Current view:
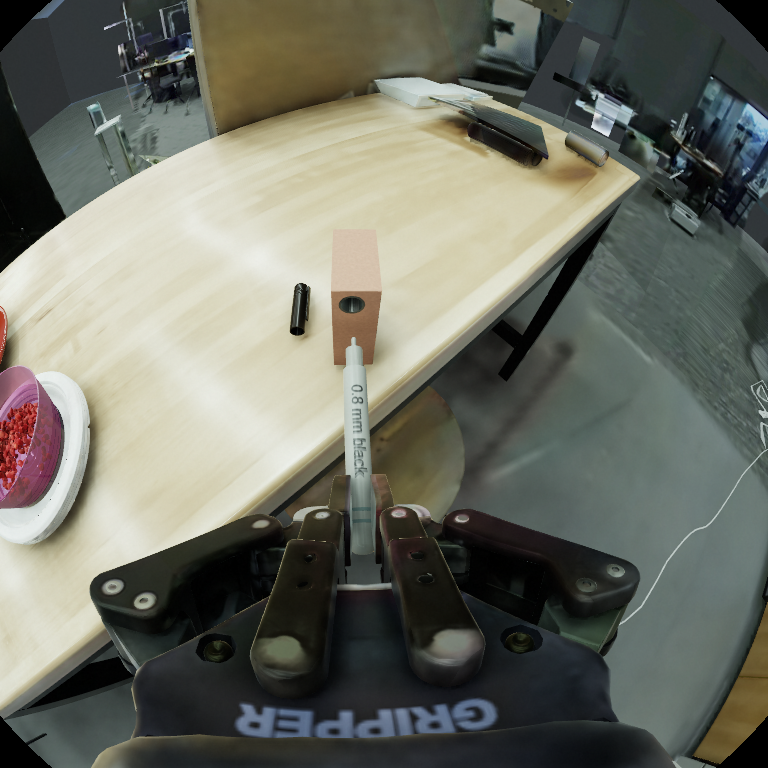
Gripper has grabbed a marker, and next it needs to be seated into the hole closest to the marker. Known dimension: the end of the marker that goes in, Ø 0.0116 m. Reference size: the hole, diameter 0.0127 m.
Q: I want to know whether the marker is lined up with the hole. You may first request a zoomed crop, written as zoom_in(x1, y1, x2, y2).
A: zoom_in(270, 260, 420, 410)
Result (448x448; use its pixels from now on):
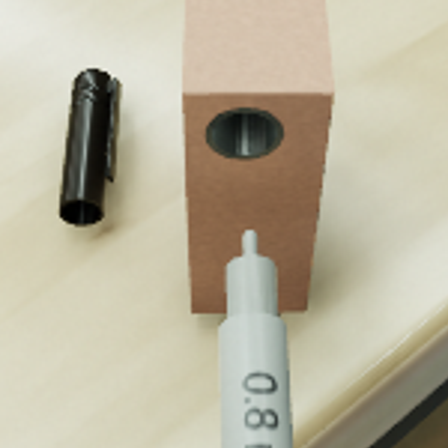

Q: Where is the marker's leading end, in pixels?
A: [250, 231]

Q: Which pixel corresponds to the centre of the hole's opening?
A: [244, 134]

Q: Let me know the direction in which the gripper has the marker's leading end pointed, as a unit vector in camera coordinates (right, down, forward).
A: [-0.07, -0.88, 0.47]

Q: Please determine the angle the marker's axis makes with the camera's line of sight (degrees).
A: 54°

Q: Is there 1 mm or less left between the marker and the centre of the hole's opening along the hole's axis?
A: no

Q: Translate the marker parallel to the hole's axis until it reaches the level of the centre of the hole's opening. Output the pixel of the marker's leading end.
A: [246, 127]

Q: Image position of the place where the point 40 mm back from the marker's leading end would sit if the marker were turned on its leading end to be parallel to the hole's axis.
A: [257, 433]

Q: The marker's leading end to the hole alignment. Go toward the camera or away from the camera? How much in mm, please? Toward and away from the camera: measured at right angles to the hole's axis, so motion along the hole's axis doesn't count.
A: away, 2.0 mm

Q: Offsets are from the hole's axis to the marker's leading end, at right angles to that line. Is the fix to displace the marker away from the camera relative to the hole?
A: Yes
